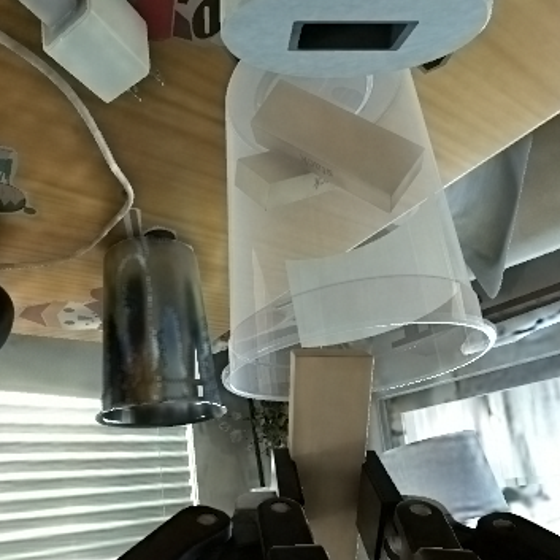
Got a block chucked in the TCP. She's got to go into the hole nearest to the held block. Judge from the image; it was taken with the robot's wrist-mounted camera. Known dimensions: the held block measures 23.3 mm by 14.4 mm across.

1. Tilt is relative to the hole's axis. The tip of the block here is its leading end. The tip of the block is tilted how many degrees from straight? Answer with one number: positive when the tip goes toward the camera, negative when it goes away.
-2°
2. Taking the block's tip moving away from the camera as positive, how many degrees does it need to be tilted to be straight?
-2°
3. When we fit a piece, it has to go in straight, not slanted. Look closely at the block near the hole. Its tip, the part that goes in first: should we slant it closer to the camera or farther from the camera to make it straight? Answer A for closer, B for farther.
A
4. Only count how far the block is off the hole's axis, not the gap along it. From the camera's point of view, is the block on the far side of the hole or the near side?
The far side
